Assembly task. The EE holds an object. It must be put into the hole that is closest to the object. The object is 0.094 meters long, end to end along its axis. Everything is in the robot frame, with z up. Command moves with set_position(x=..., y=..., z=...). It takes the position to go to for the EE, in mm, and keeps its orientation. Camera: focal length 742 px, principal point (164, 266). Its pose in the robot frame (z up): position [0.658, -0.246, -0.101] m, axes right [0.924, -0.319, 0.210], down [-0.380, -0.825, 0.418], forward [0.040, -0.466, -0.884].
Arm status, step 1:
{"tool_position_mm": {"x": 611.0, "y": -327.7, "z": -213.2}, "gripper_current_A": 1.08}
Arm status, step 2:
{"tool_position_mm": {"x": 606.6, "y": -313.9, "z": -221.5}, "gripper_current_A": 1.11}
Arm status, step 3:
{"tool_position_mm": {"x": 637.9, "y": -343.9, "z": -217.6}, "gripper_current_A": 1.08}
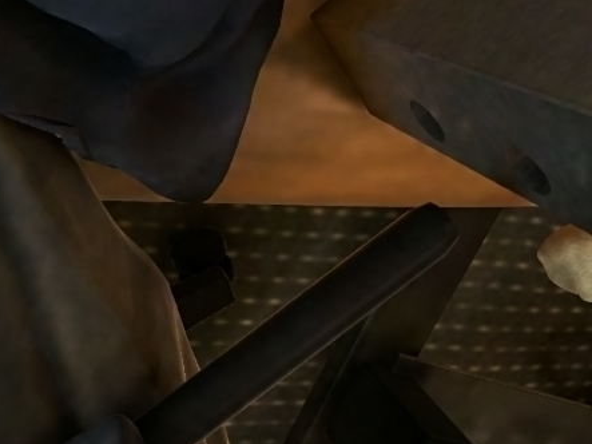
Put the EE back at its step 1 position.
set_position(x=611.0, y=-327.7, z=-213.2)
